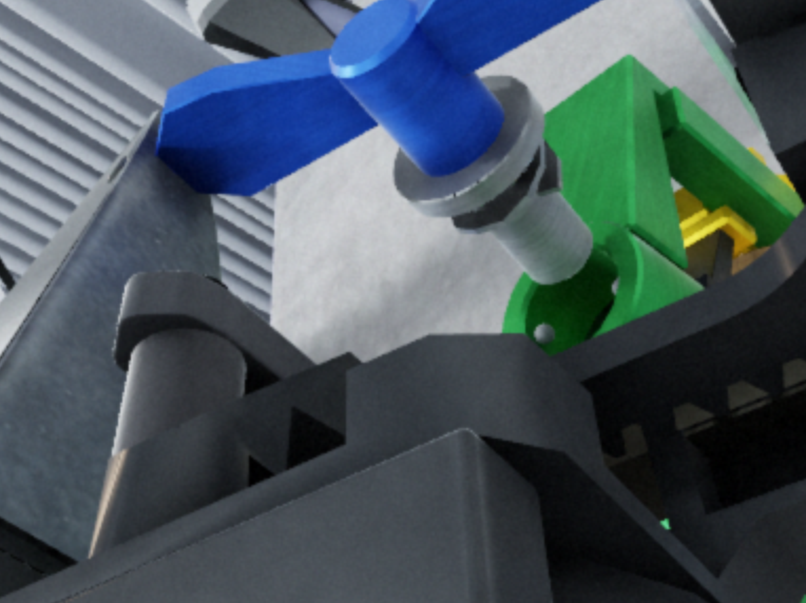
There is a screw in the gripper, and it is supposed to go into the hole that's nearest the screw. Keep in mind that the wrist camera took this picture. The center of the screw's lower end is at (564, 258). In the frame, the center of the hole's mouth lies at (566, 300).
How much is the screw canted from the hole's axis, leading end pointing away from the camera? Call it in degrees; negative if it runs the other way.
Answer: 5
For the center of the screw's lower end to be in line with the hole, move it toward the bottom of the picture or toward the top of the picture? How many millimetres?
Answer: Down, 5.3 mm
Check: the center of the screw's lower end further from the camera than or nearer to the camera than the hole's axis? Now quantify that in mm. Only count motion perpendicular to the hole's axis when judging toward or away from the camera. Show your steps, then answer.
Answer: Leading end at (564, 258), hole at (566, 300)
Gap along the axis ≈ 5.5 mm
Pushed straight in, it lands at (586, 274)
Its miss has a component of 1.3 px nearer to the camera
Scale that way ≈ 3.86 px/mm
Offset = 1.3 / 3.86 = 0.3 mm
Answer: Nearer, 0.3 mm
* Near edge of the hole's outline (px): (599, 324)
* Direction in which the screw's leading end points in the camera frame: [0.56, 0.62, 0.55]
